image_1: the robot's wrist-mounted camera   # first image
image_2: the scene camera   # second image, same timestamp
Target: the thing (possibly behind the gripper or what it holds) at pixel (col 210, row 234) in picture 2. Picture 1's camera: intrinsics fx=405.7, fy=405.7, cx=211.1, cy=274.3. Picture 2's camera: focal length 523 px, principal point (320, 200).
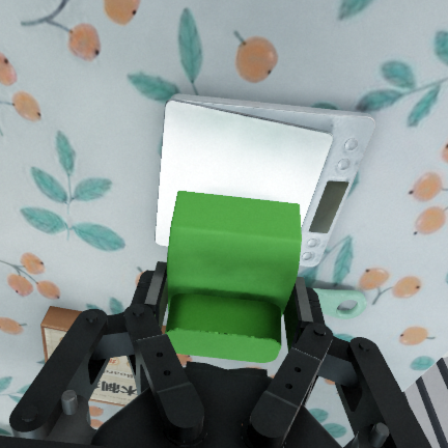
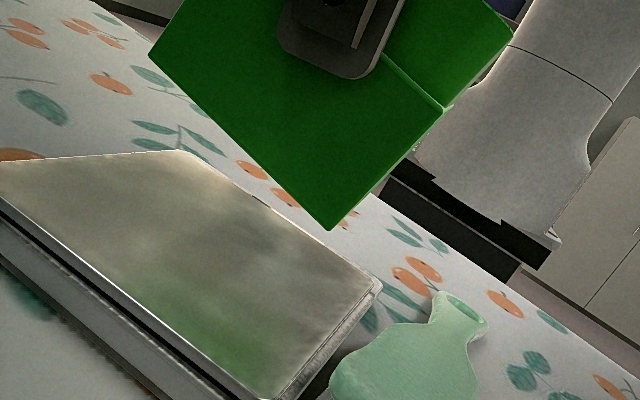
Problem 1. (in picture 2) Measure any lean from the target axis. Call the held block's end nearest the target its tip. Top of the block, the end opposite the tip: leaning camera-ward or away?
Camera-ward
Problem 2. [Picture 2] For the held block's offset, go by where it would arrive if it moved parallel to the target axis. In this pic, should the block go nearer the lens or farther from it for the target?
Farther
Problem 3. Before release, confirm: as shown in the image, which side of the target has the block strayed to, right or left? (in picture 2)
Right
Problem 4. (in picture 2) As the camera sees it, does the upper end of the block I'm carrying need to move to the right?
No
